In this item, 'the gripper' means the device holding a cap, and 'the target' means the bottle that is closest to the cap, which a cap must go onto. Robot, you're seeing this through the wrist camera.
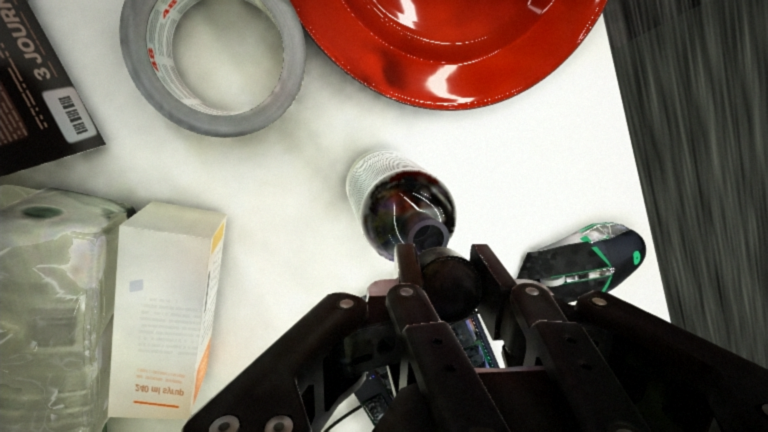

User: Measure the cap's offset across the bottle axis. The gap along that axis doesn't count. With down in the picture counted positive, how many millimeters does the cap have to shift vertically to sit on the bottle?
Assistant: -2.2 mm
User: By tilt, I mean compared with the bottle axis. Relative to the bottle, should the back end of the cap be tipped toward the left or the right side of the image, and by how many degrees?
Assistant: Toward the right side, 7 degrees
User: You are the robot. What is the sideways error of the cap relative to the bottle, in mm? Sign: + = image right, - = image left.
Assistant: -7.2 mm
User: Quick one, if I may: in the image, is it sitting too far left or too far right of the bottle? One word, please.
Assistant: left
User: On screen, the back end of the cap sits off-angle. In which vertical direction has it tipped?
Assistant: Up
